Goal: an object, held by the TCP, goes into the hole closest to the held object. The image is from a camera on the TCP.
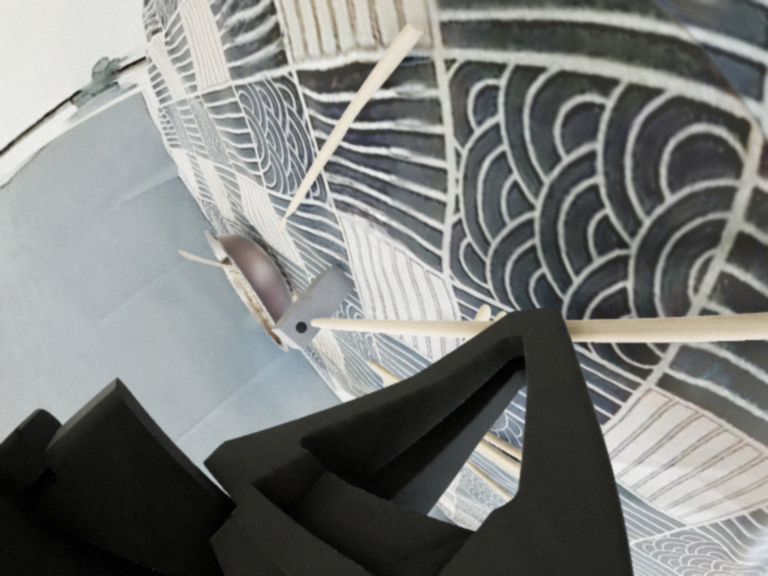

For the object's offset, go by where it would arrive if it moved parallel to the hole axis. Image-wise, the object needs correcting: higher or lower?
Lower
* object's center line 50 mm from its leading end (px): (366, 325)
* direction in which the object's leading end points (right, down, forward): [-0.61, 0.06, 0.79]
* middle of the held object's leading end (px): (313, 322)
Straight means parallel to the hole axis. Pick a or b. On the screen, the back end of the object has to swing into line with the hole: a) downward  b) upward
b
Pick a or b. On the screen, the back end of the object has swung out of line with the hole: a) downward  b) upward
a
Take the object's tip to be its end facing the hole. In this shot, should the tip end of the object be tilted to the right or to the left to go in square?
It should be tilted to the right.
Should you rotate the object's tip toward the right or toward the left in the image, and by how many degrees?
Toward the right, 13°
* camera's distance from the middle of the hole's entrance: 19.1 cm
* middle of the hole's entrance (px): (301, 327)
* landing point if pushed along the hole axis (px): (309, 323)
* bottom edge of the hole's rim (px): (301, 333)
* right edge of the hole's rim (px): (307, 327)
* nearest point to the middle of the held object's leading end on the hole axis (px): (305, 327)
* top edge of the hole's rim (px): (301, 321)
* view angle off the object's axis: 26 degrees
